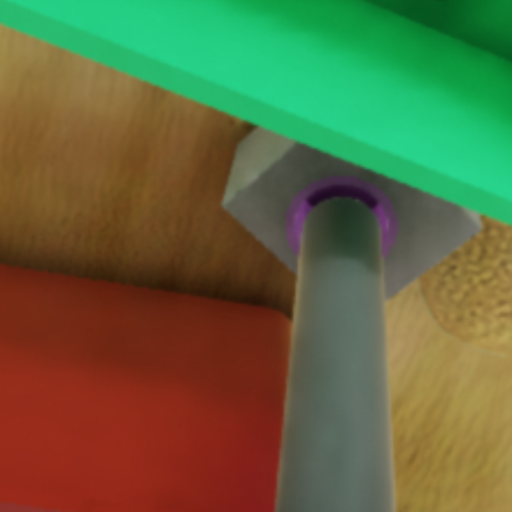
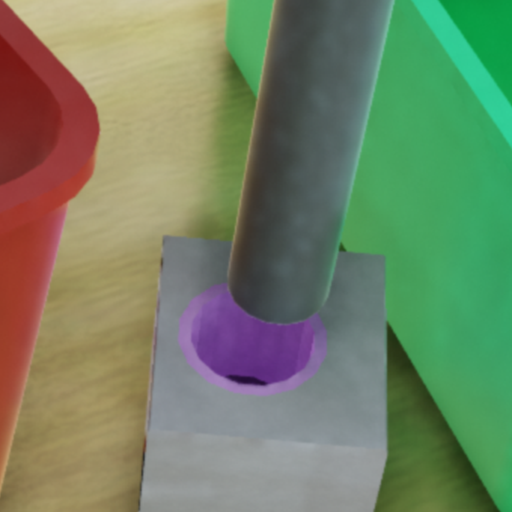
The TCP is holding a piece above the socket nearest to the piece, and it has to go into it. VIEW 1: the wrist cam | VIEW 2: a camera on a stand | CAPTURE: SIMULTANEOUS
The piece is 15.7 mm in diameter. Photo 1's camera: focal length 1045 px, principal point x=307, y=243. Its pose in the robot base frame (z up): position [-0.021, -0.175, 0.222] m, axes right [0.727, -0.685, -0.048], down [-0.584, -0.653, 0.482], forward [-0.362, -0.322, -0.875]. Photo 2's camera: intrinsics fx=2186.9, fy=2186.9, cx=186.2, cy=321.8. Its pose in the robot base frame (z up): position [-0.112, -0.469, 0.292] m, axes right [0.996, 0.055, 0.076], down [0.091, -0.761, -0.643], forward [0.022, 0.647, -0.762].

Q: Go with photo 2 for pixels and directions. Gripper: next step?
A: Shift the piece 2.5 mm to the left and 2.9 mm toward the viewer. Then guide it straight in.
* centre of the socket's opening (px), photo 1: x=341, y=227
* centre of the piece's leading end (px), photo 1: x=341, y=229
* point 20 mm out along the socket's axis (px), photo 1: x=339, y=275
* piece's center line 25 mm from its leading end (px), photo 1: x=340, y=291
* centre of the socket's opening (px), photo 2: x=252, y=336
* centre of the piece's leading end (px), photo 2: x=276, y=291
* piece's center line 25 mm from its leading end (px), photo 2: x=298, y=178
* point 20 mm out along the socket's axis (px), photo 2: x=266, y=251
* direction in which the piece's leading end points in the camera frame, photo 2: [-0.10, 0.65, 0.75]
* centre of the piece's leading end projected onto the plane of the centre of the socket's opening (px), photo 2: x=270, y=325
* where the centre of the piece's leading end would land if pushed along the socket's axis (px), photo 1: x=342, y=210
